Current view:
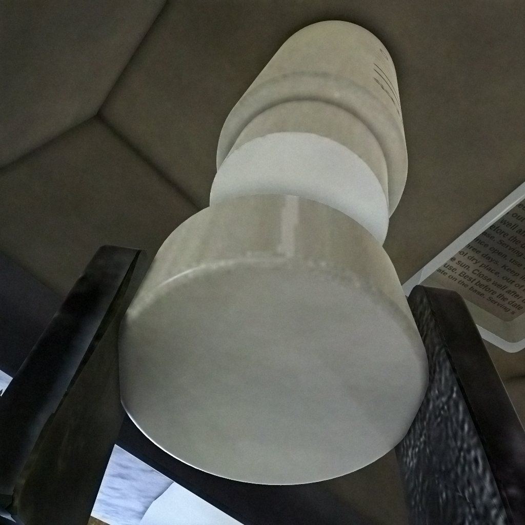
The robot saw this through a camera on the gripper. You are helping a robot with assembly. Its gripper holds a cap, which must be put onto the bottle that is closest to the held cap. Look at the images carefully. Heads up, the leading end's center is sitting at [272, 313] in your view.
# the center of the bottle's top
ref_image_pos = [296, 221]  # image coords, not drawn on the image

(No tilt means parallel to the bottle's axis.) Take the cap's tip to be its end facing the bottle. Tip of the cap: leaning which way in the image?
Left
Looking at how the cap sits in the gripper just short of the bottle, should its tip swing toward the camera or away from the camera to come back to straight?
Its tip should swing 8° toward the camera.
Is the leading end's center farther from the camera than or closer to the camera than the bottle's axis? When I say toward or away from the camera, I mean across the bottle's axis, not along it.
farther
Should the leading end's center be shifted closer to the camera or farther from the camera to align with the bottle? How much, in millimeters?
closer, 2.6 mm
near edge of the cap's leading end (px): [300, 195]
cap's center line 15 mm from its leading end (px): [269, 376]
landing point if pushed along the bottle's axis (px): [294, 230]
